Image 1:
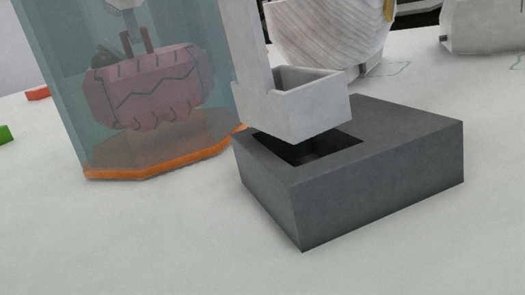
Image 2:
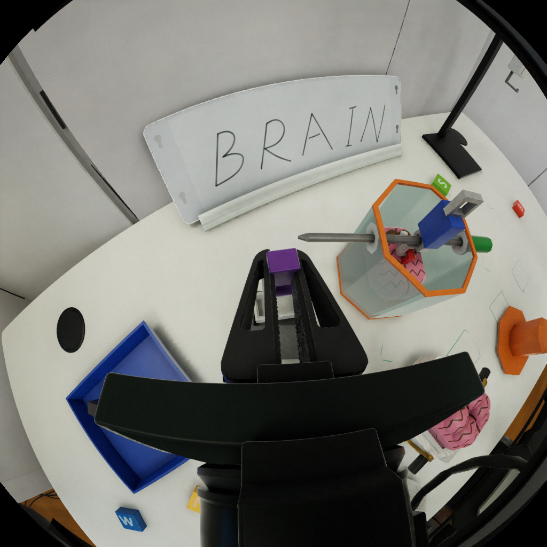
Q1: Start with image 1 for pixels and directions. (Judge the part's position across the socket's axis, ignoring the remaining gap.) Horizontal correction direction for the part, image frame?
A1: right
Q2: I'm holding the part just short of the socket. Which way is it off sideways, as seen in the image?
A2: Left.
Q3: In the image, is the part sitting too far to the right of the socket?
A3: No
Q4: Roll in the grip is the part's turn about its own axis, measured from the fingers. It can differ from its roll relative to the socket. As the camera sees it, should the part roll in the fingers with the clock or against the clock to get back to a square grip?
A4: with the clock
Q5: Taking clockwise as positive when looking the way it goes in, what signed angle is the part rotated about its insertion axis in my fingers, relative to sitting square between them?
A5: -7°
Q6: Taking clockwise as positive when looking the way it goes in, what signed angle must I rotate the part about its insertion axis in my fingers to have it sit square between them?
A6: 7°
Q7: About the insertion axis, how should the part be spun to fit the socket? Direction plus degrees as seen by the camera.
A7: CW 7°
